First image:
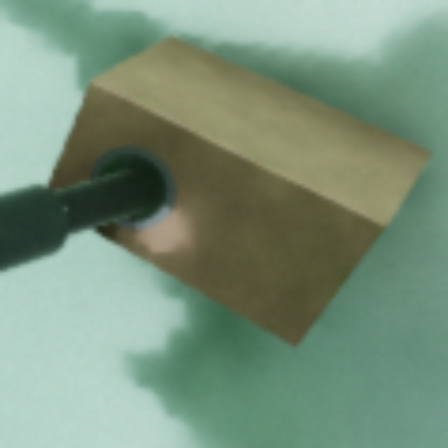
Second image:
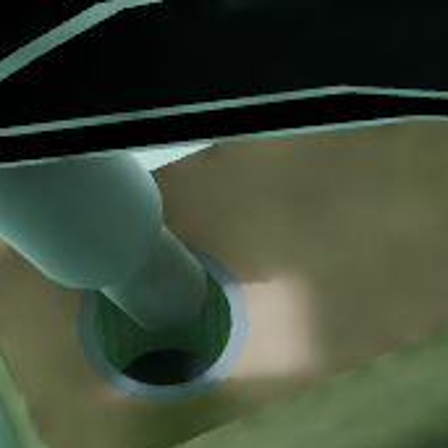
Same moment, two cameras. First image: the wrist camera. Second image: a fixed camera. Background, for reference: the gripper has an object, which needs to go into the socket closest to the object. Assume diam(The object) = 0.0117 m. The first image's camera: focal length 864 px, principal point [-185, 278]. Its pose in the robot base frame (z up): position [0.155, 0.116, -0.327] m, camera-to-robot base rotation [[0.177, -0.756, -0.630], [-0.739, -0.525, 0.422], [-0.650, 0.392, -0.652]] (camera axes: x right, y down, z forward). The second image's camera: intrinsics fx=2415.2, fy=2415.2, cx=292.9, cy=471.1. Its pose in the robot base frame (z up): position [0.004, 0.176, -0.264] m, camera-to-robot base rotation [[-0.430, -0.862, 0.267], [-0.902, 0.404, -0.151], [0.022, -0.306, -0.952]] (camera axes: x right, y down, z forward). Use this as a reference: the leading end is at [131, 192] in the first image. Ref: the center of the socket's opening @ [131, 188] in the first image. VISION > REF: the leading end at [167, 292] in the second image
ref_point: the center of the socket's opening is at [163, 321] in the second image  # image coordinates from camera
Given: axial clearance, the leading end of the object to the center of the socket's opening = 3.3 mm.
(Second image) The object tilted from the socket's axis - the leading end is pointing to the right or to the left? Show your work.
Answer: Leading end at [167, 292]
20 mm back along its center line: [104, 230]
If it were straight, that would be at [161, 200]
The difference has a component of 58.7 px to the left
At about 12.21 px/mm, that's 58.7 / 12.21 = 4.8 mm
Its tail end leans asin(4.8 / 20) = 14° that way, so its leading end points to the right
So: Right
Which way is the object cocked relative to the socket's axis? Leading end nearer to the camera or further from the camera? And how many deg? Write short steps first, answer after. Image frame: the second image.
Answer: Leading end at [167, 292]
20 mm back along its center line: [104, 230]
If it were straight, that would be at [161, 200]
The difference has a component of 22.4 px nearer to the camera
At about 11.2 px/mm, that's 22.4 / 11.2 = 2.0 mm
Its tail end leans asin(2.0 / 20) = 6° that way, so its leading end points further from the camera
So: 6° further
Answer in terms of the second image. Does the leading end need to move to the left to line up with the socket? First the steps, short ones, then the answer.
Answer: Leading end at [167, 292], socket at [163, 321]
Gap along the axis ≈ 3.3 mm
Pushed straight in, it lands at [168, 305]
Its miss has a component of 6.7 px to the right
Scale that way ≈ 10.98 px/mm
Offset = 6.7 / 10.98 = 0.6 mm
So: Yes
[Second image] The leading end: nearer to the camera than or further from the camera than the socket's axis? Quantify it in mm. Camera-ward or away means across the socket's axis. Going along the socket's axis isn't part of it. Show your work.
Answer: The second image: leading end at [167, 292], socket at [163, 321]
The first image: leading end at [131, 192], socket at [131, 188]
Let g be the gap along the axis, d the offset away from the second image's camera, and s the offset to the right in the second image
s ≈ 0.6 mm
In the second image it looks 2.6 mm out along the axis: 0.37 g + 0.93 d = 2.6
In the first image it looks 0.3 mm out along the axis: 0.49 g - 0.87 d - 0.04 s = 0.3
Solving: g = 3.3 mm, d = 1.5 mm
So: 1.5 mm further
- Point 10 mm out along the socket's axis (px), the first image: [107, 207]
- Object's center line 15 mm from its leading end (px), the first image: [74, 209]
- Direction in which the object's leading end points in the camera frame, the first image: [0.82, -0.25, 0.51]
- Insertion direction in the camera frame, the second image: [-0.02, 0.31, 0.95]
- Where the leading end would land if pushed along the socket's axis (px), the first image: [139, 185]
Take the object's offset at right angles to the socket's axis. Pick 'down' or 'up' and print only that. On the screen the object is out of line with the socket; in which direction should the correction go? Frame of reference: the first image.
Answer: down
